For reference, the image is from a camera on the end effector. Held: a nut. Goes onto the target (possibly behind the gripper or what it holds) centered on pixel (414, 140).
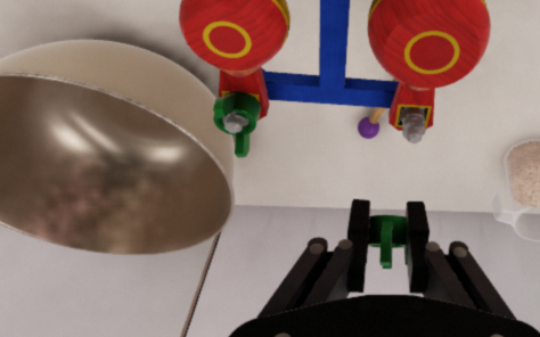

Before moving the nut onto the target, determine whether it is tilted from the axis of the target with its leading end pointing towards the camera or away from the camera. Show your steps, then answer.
Leading end at (388, 217)
10 mm back along its center line: (387, 243)
If it were straight, that would be at (387, 240)
The difference has a component of 5.2 px away from the camera
At about 1.3 px/mm, that's 5.2 / 1.3 = 4.0 mm
Its back end leans asin(4.0 / 10) = 24° that way, so its leading end points towards the camera
So: Towards
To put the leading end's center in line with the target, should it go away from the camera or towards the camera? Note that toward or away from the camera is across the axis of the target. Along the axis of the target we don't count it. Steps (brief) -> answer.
Leading end at (388, 217), target at (414, 140)
Gap along the axis ≈ 31.5 mm
Pushed straight on, it lands at (389, 158)
Its miss has a component of 17.7 px away from the camera
Scale that way ≈ 1.41 px/mm
Offset = 17.7 / 1.41 = 12.6 mm
So: Towards
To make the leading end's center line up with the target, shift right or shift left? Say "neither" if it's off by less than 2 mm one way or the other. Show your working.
Leading end at (388, 217), target at (414, 140)
Gap along the axis ≈ 31.5 mm
Pushed straight on, it lands at (389, 158)
Its miss has a component of 25.2 px left
Scale that way ≈ 2.14 px/mm
Offset = 25.2 / 2.14 = 11.8 mm
So: Right
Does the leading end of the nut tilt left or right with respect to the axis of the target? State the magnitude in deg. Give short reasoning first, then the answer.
Leading end at (388, 217)
10 mm back along its center line: (387, 243)
If it were straight, that would be at (387, 240)
The difference has a component of 0.8 px left
At about 2.47 px/mm, that's 0.8 / 2.47 = 0.3 mm
Its back end leans asin(0.3 / 10) = 2° that way, so its leading end points right
So: Right, 2°
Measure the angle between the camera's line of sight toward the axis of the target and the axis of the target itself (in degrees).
48°
